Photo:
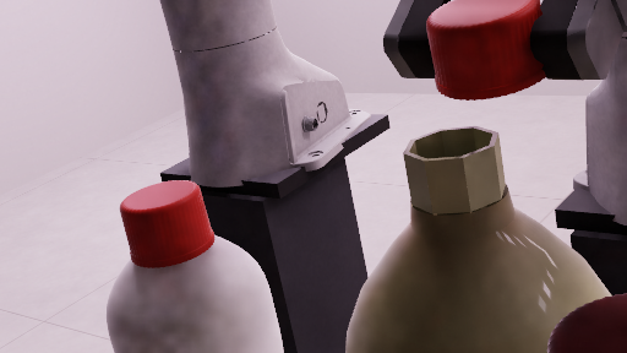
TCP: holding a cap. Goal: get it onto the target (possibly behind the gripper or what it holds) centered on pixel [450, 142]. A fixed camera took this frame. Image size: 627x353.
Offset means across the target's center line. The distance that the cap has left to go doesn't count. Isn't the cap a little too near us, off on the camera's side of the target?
No
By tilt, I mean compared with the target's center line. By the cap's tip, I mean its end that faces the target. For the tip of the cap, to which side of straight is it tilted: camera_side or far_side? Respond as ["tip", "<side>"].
["tip", "far_side"]
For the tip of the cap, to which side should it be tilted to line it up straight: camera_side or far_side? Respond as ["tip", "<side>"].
["tip", "camera_side"]
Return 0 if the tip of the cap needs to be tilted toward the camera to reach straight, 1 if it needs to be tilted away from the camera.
0
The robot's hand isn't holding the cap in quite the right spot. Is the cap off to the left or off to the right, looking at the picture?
It's off to the right.
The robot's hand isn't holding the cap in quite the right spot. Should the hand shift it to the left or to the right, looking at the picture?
It should shift it to the left.
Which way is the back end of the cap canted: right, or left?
It's canted left.
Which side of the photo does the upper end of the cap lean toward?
The left.
